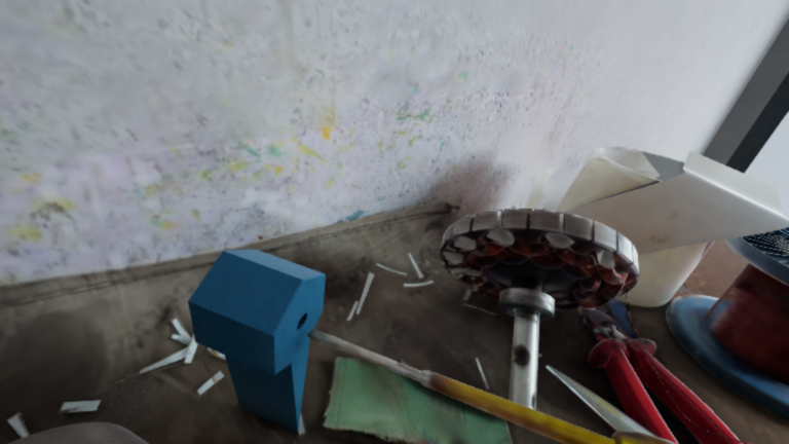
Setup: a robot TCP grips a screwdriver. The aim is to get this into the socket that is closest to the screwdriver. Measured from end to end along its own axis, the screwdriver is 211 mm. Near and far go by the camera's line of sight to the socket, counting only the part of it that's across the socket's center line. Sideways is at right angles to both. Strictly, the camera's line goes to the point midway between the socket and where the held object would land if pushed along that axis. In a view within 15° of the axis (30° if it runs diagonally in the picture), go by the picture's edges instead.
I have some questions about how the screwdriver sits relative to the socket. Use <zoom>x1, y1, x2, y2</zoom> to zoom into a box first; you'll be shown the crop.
<zoom>260, 270, 370, 380</zoom>
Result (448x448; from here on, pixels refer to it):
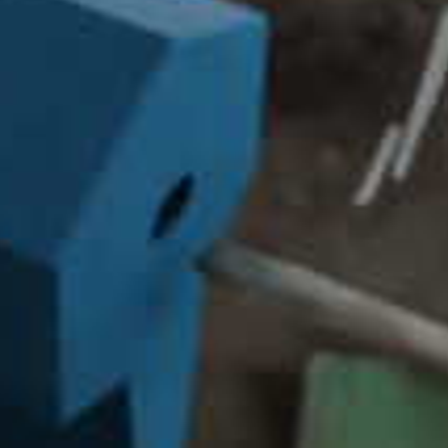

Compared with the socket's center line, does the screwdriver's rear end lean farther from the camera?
no

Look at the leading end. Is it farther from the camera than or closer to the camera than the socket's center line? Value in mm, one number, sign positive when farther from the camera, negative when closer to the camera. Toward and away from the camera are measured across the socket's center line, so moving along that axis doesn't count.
5

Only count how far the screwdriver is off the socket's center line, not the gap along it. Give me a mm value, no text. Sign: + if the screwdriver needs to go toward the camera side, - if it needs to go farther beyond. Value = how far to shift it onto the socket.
5
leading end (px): (201,253)
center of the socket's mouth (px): (172,208)
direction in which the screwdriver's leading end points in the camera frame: [-0.93, -0.25, 0.28]
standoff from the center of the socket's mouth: 3 mm
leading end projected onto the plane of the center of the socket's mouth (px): (176,243)
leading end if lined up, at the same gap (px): (198,218)
